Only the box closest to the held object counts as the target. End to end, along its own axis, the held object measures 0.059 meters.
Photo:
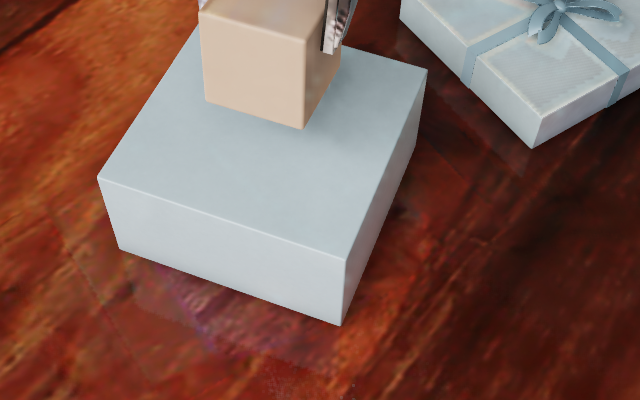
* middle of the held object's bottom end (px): (274, 83)
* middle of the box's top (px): (270, 120)
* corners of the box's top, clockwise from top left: (208, 6), (428, 68), (346, 260), (95, 177)
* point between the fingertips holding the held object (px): (271, 36)
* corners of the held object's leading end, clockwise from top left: (248, 40), (340, 66), (303, 132), (204, 102)
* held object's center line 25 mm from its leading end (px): (274, 47)
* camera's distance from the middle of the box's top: 50.8 cm
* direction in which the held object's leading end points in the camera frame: [-0.04, 0.65, 0.76]
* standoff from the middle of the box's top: 30.5 mm
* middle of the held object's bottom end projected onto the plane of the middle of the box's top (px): (275, 120)
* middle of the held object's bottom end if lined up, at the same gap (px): (268, 83)
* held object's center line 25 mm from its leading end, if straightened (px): (273, 51)
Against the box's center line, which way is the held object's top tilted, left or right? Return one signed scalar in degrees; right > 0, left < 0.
+1.4
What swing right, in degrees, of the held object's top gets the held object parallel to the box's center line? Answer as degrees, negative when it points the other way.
-1.4
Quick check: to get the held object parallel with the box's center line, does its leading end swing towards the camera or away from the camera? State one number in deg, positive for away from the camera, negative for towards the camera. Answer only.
+5.7
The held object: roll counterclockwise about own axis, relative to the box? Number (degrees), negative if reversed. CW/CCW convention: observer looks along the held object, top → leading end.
-0.4
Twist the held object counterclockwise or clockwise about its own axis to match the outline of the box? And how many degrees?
counterclockwise, 0.4°
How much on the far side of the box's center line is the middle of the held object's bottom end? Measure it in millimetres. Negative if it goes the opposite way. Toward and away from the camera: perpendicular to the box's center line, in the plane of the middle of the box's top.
-0.4
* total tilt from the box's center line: 5.8°
